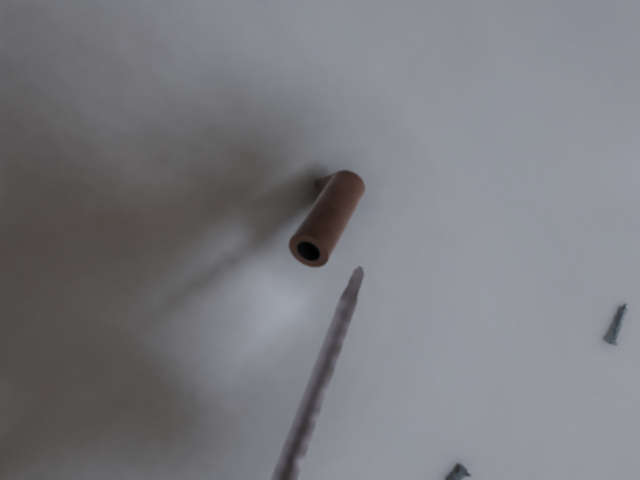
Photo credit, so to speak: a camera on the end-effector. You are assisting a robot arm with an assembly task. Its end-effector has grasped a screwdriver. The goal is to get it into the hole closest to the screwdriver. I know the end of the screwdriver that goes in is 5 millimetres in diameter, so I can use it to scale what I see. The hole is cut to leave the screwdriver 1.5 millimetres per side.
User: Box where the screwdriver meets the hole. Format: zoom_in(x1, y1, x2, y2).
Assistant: zoom_in(260, 200, 450, 390)
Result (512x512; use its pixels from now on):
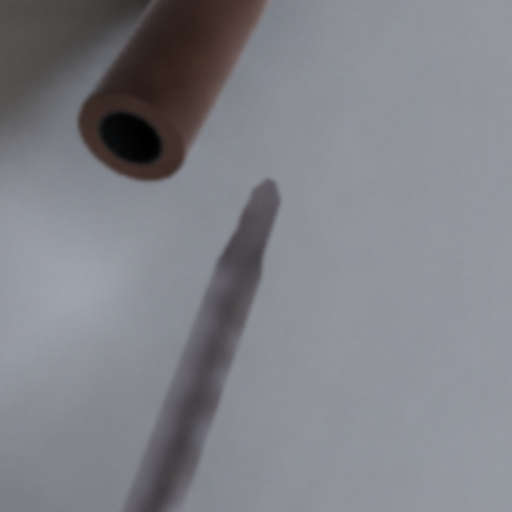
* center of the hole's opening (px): (130, 138)
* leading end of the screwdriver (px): (270, 181)
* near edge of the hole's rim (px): (139, 117)
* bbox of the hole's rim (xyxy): [100, 113, 161, 163]
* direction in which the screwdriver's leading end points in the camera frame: [0.31, -0.62, 0.72]
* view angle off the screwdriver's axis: 45 degrees
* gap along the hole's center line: 2.0 mm
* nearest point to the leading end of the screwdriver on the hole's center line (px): (123, 149)
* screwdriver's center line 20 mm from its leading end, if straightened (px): (211, 312)
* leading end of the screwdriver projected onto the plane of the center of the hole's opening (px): (275, 169)
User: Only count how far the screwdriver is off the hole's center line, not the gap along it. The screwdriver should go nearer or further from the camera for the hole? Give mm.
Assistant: Further, 7.1 mm.
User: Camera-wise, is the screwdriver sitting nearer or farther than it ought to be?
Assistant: nearer
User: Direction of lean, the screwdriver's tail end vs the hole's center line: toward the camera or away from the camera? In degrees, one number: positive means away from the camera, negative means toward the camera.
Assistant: -3
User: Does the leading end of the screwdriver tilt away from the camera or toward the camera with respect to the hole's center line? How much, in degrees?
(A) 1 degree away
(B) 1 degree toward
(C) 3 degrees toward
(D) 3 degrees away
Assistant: D
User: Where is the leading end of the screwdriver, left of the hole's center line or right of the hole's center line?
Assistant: right
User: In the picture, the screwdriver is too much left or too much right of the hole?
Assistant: Too much right
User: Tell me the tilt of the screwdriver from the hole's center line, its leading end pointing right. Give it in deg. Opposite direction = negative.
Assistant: -3
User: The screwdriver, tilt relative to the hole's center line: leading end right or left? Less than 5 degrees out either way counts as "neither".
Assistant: neither
